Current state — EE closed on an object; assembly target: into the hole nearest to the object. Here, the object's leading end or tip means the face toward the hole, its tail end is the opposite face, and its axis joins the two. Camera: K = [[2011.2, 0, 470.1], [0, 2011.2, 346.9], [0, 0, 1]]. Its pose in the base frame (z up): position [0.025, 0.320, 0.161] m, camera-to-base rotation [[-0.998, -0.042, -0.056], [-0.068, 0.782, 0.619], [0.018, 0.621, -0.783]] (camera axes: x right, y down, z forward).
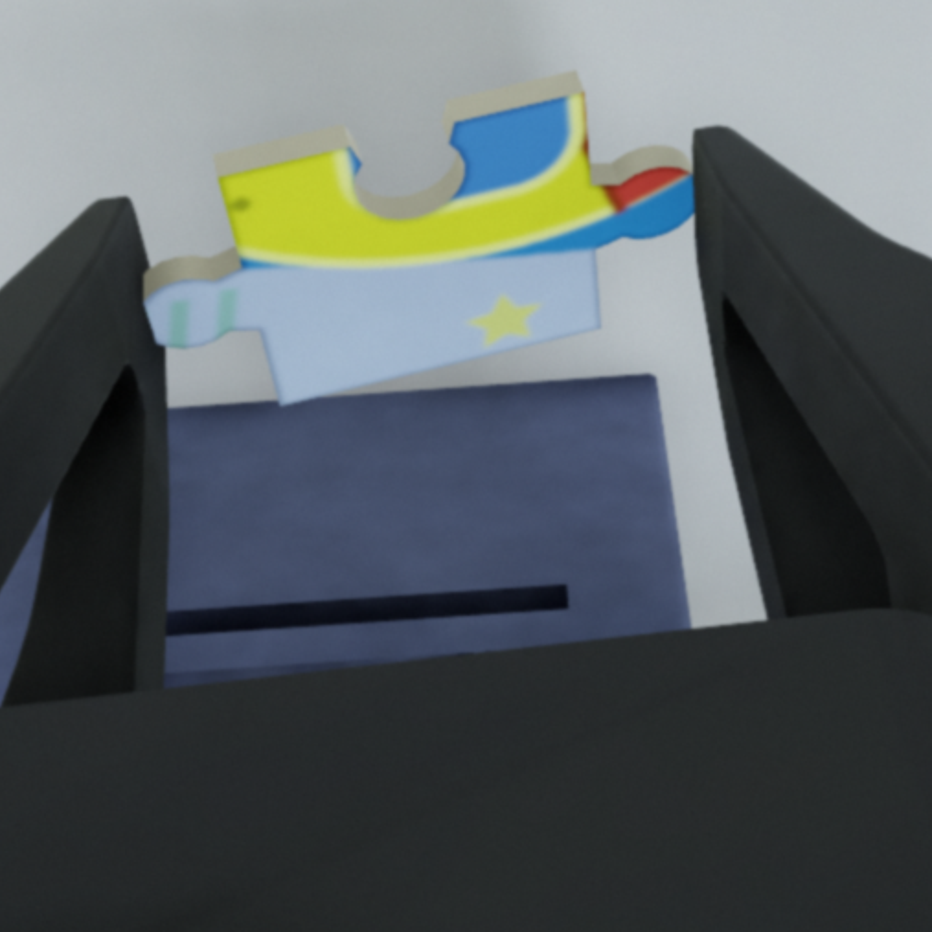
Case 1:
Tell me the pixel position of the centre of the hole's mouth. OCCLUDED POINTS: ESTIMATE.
[321, 613]
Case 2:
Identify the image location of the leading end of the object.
[438, 356]
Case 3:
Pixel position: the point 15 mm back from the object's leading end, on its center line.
[418, 240]
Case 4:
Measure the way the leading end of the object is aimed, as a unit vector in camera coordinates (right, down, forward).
[0.09, 0.63, 0.77]
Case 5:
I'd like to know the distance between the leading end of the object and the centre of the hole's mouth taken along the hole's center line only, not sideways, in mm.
31.5
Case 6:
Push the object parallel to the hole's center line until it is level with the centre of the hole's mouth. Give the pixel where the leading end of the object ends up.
[466, 607]
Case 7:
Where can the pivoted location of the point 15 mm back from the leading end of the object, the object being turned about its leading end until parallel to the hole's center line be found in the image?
[422, 215]
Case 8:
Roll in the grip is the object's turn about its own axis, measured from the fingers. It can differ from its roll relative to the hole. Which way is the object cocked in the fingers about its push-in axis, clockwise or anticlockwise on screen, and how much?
anticlockwise, 9°
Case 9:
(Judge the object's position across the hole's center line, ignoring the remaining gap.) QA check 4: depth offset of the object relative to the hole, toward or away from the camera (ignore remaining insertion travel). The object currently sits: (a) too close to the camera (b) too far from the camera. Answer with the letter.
a
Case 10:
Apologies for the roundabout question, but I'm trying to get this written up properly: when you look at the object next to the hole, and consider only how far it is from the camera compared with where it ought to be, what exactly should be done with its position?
Move it farther from the camera
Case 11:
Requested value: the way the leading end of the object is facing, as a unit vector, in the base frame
[-0.16, 0.96, -0.21]
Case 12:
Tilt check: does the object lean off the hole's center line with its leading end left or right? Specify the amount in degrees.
3° right
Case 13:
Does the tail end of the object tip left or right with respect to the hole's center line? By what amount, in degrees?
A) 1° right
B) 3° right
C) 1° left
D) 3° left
D
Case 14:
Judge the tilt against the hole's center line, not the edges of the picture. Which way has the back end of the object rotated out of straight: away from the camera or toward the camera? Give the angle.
Toward the camera, 12°
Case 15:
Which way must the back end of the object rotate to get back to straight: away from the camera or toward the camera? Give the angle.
Away from the camera, 12°
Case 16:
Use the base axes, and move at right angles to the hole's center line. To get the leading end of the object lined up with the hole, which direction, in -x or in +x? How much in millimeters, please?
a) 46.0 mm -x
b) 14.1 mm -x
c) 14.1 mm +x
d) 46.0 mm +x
c
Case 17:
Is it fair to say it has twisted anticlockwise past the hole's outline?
Yes
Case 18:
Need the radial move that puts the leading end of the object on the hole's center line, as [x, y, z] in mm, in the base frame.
[14.1, 2.1, -0.6]
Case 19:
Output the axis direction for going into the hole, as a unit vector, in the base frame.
[-0.15, 0.99, 0.00]
